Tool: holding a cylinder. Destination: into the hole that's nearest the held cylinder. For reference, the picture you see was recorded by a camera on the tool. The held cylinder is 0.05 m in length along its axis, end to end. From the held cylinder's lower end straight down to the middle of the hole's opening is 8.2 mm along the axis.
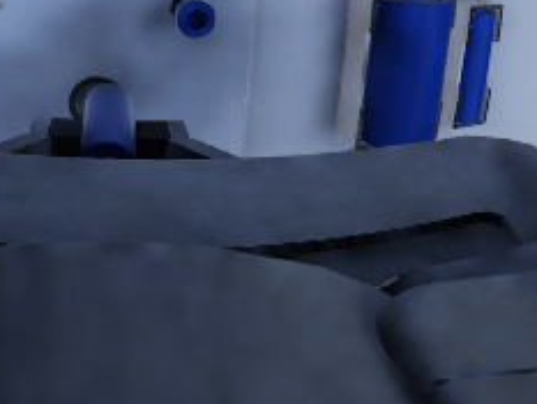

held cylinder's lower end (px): [108, 103]
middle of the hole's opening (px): [98, 104]
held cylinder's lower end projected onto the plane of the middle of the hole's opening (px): [108, 95]
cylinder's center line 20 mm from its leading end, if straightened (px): [108, 126]
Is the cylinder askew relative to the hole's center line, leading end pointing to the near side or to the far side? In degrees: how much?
far side, 1°
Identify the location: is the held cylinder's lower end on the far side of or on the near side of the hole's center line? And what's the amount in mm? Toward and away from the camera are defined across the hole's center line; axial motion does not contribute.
near side, 4 mm
